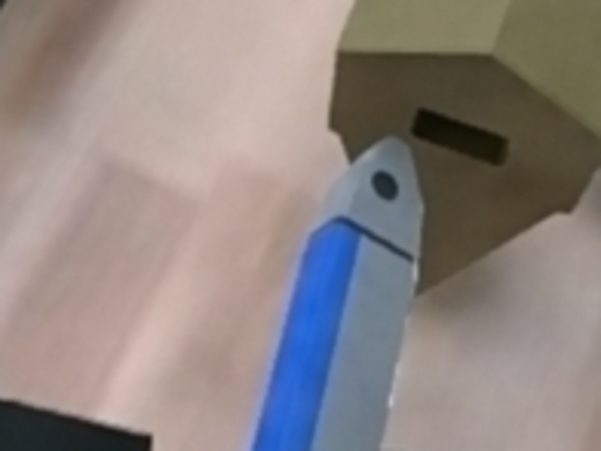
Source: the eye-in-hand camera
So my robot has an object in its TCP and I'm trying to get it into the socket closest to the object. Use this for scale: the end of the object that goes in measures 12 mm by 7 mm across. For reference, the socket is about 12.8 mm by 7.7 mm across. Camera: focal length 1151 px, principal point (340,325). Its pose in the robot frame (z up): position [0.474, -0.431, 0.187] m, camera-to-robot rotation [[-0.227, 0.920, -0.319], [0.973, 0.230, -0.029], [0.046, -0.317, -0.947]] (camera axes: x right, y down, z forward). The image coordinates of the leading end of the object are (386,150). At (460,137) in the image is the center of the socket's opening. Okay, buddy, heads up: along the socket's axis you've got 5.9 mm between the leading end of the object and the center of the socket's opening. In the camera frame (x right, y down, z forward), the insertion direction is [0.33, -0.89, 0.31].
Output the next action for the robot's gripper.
Tilt the object's rear end 7° to the left and 12° away from the viewer, pivoting on its leading end. Turn it 27° anticlockwise, as seen from its rear end. Shift the object 8 mm to the right and 1 mm away from the viewer. Then guide it straight in.
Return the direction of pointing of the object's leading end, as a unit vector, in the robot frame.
[-0.98, -0.02, -0.19]
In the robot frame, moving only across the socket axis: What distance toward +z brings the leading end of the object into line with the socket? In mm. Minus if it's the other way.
-2
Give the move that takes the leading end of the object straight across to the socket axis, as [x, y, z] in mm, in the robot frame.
[0.9, 7.9, -1.8]
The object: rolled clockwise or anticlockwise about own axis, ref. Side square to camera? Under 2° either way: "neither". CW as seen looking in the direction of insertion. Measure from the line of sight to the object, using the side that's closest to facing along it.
Clockwise
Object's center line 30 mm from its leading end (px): (337,360)
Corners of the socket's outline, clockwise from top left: (416,105), (515,140), (502,168), (408,135)
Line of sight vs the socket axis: 61°
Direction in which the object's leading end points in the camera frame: [0.20, -0.85, 0.50]
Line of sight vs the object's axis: 51°
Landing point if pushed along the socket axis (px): (402,110)
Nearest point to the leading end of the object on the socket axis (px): (446,177)
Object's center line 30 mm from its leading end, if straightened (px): (302,370)
